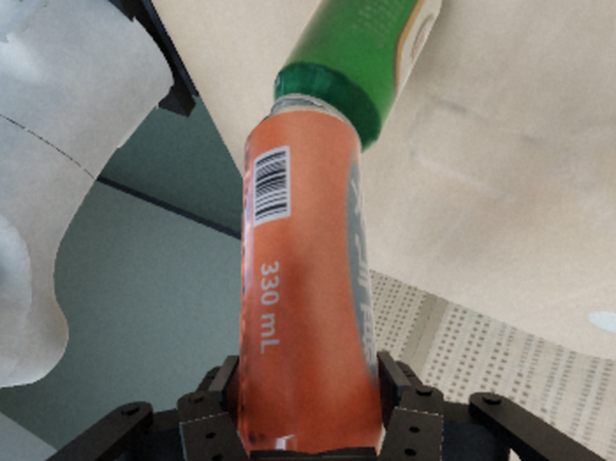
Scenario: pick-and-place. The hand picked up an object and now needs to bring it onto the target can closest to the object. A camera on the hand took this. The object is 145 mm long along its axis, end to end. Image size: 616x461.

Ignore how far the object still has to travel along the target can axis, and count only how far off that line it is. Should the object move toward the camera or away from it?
away
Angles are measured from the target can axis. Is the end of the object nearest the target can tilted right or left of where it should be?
left
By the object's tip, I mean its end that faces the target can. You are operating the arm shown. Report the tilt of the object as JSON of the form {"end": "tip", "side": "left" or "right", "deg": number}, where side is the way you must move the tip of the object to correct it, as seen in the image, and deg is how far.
{"end": "tip", "side": "right", "deg": 24}
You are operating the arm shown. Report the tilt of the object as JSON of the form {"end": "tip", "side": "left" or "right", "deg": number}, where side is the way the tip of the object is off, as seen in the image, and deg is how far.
{"end": "tip", "side": "left", "deg": 24}
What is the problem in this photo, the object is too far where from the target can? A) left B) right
A
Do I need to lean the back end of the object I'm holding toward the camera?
No.
